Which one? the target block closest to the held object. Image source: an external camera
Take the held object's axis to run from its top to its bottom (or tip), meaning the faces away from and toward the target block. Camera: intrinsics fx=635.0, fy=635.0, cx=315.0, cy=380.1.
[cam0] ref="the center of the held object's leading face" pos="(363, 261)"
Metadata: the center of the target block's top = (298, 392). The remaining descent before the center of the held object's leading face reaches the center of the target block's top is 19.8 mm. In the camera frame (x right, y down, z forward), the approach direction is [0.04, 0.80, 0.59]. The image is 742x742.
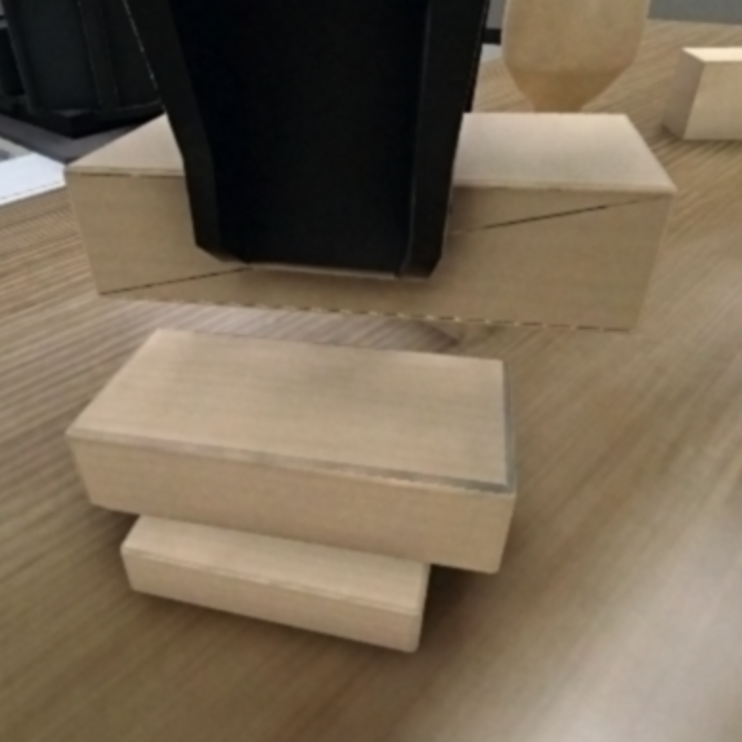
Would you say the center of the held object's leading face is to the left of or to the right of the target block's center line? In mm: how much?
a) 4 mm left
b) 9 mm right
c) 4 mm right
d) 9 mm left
b
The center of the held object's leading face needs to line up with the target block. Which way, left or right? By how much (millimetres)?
left, 9 mm
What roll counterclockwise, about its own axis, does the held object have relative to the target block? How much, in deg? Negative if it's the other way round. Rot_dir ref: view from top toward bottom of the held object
0
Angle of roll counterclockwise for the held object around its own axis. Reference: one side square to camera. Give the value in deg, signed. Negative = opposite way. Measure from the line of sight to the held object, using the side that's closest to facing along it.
-10
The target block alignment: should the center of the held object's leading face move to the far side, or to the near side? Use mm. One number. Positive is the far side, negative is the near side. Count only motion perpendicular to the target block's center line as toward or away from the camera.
-2
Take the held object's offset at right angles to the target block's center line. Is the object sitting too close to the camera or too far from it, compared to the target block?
Too far
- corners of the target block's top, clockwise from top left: (149, 322), (513, 356), (519, 495), (57, 433)
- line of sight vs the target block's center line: 53°
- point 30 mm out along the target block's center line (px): (285, 190)
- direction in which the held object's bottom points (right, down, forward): [0.05, 0.81, 0.58]
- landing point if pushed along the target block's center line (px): (362, 384)
